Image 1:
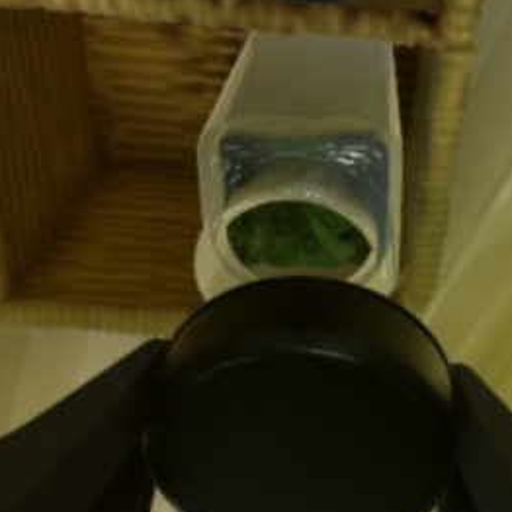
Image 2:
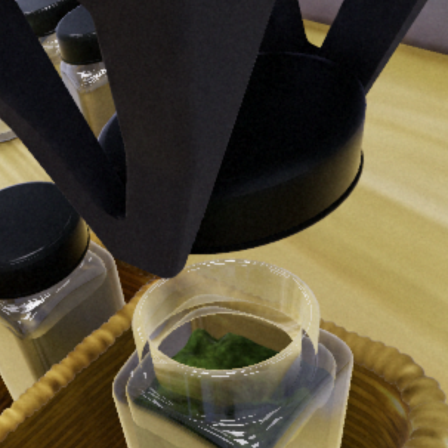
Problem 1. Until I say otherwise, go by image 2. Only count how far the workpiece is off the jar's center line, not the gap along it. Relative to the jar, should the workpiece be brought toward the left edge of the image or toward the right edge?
It should be brought toward the left edge.

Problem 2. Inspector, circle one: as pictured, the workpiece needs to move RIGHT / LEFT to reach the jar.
Left

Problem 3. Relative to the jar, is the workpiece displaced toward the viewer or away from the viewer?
Away from the viewer

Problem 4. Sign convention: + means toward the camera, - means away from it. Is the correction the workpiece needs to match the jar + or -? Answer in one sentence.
The correction is +.

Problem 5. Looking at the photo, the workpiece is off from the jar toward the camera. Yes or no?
No
